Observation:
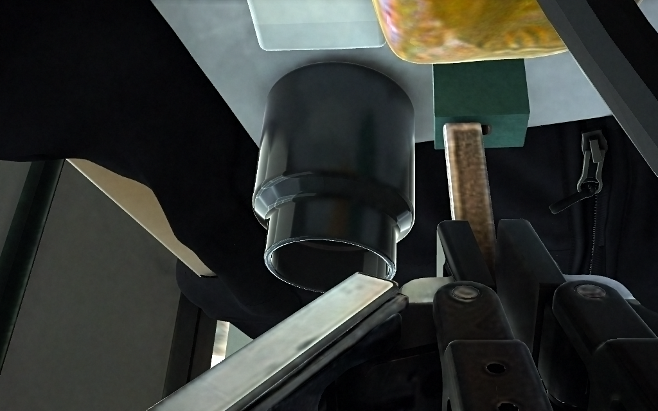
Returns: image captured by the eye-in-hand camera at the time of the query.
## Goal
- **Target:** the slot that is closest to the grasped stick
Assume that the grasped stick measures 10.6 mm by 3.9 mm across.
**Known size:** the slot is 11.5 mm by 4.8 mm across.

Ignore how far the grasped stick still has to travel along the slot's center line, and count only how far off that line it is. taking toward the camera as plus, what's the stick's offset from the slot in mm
+4.4 mm
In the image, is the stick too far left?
Yes
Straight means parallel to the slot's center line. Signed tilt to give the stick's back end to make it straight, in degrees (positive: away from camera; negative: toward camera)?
-2°
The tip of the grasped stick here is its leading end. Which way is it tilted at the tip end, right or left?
left
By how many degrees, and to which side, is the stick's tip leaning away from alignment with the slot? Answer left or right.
3 degrees, left
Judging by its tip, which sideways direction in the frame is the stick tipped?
Left
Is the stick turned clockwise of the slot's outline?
Yes.
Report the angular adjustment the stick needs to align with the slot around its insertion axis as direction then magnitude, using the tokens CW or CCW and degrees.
CCW 4
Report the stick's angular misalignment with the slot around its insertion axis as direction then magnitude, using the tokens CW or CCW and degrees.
CW 4
